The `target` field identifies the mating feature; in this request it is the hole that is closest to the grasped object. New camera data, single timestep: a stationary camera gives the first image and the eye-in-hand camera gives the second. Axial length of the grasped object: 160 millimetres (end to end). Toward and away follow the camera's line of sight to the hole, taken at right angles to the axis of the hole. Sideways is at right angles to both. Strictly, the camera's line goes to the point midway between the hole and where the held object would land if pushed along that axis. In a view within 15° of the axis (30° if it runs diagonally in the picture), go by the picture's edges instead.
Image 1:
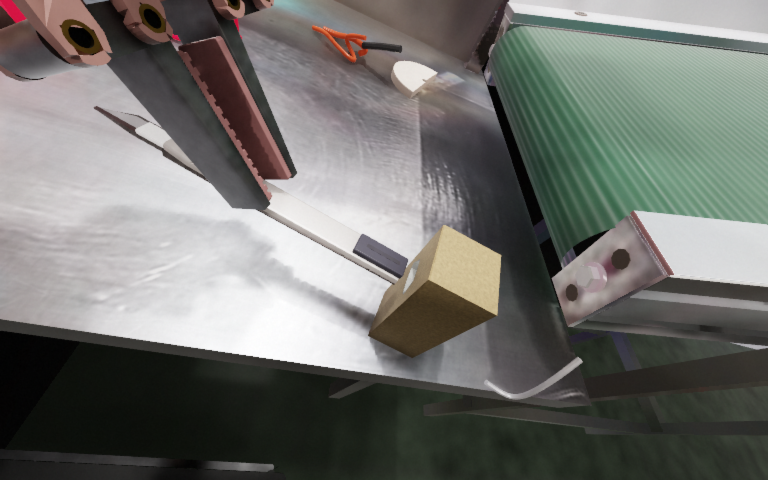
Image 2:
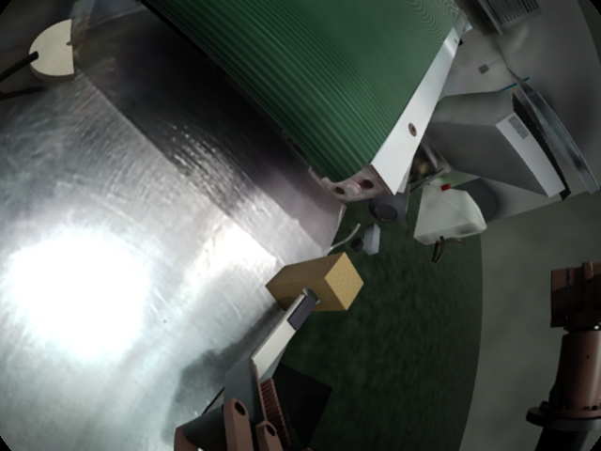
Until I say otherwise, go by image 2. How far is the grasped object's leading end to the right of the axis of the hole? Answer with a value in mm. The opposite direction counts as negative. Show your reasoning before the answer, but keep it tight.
Leading end at x=308, y=300, hole at x=311, y=295
Gap along the axis ≈ 5.2 mm
Pushed straight in, it lands at x=311, y=296
Its miss has a component of 0.2 px to the right
Scale that way ≈ 1.21 px/mm
Offset = 0.2 / 1.21 = 0.2 mm
Answer: 0.2
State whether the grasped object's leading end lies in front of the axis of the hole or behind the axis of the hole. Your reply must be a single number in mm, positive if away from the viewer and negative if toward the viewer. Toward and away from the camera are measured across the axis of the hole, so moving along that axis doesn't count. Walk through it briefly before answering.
Image 2: leading end at x=308, y=300, hole at x=311, y=295
Image 1: leading end at x=402, y=270, hole at x=411, y=274
Let g be the gap along the axis, d the offset away from image 2's camera, and s the offset to the right in image 2
s ≈ 0.2 mm
In image 2 it looks 4.6 mm out along the axis: 0.85 g + 0.52 d = 4.6
In image 1 it looks 0.4 mm across the axis (down is positive): 0.91 d + 0.41 s = 0.4
Solving: g = 5.2 mm, d = 0.3 mm
Answer: 0.3
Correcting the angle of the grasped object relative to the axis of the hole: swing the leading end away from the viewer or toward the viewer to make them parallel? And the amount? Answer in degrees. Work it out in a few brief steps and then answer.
If it were straight, the grasped object would be seen about 60° from end-on
It's seen about 57° from end-on
Its rear end leans 60 - 57 = 3° toward the viewer, so its leading end points away from the viewer
Answer: 3 deg toward
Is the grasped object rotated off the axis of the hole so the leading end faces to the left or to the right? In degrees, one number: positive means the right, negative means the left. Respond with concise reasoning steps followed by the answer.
Leading end at x=308, y=300
50 mm back along its center line: x=272, y=346
If it were straight, that would be at x=270, y=346
The difference has a component of 2.6 px to the right
At about 1.4 px/mm, that's 2.6 / 1.4 = 1.9 mm
Its rear end leans asin(1.9 / 50) = 2° that way, so its leading end points to the left
Answer: -2
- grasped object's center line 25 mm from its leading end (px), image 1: x=360, y=247
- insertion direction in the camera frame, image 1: [0.88, 0.47, 0.07]
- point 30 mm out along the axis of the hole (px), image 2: x=290, y=321
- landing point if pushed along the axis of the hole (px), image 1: x=411, y=275
